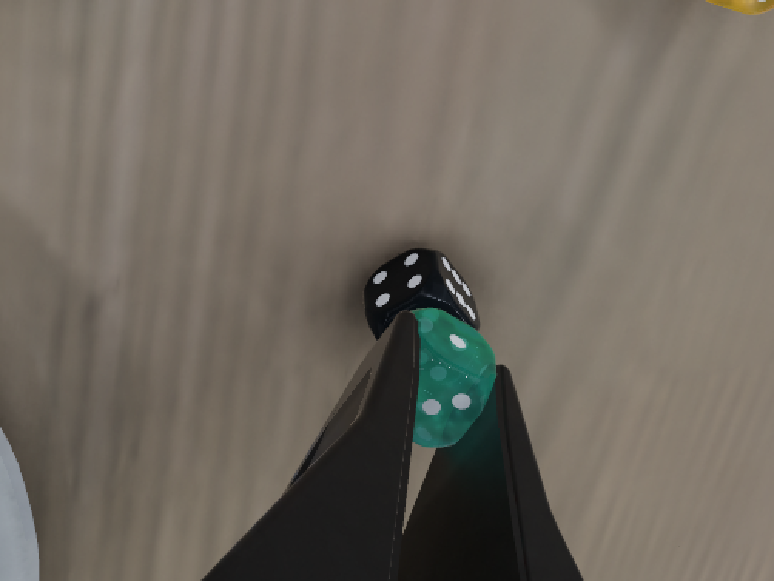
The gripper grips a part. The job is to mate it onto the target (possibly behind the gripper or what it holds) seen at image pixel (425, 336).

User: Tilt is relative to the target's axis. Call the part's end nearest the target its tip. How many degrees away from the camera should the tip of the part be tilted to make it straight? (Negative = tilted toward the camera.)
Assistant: -5°

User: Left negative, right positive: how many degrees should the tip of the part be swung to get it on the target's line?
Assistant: -5°

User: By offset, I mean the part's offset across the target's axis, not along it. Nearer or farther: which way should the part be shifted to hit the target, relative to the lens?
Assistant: Farther

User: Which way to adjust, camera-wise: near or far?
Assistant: Far.
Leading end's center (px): [431, 349]
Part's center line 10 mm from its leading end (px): [431, 389]
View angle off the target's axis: 38°
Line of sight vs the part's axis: 33°
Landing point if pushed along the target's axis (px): [425, 310]
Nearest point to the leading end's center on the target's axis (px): [431, 376]
